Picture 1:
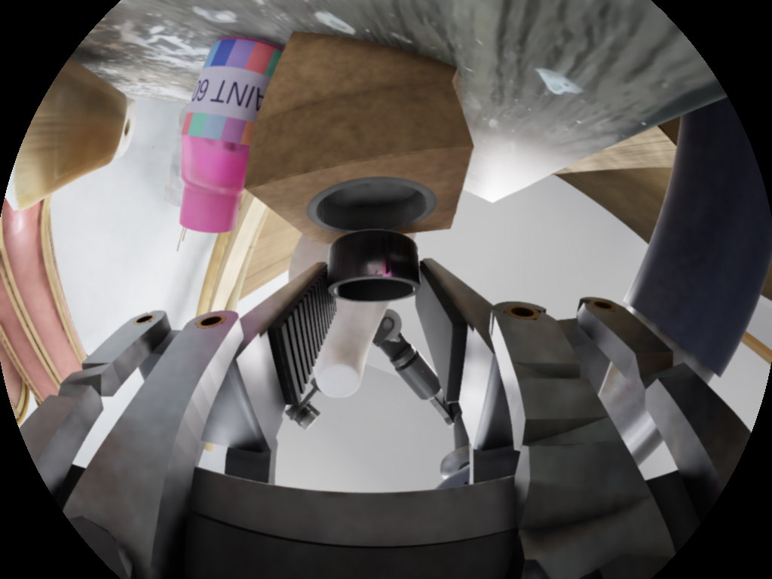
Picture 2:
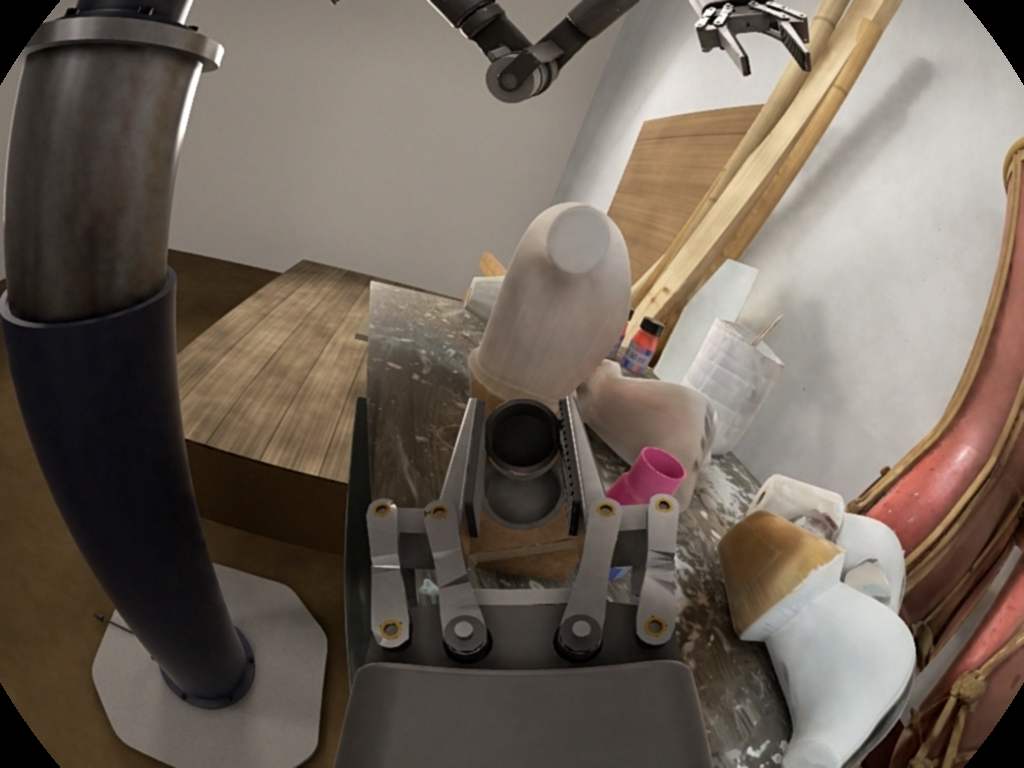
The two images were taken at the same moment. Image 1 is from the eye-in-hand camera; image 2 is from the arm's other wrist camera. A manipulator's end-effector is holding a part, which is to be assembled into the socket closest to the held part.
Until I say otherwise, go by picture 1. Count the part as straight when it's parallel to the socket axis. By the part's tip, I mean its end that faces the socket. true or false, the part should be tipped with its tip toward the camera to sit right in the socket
true

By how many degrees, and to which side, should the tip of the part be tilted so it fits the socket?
3° to the left

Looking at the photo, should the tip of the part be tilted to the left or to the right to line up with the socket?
To the left.

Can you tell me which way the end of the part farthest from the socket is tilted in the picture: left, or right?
Left

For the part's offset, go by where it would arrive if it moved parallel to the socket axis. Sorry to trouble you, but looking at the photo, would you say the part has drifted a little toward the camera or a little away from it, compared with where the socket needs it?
away

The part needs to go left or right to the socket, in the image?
Right

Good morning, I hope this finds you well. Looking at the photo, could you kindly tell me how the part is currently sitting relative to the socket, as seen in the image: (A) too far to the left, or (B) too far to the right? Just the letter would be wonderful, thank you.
A

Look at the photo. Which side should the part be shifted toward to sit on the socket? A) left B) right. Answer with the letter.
B
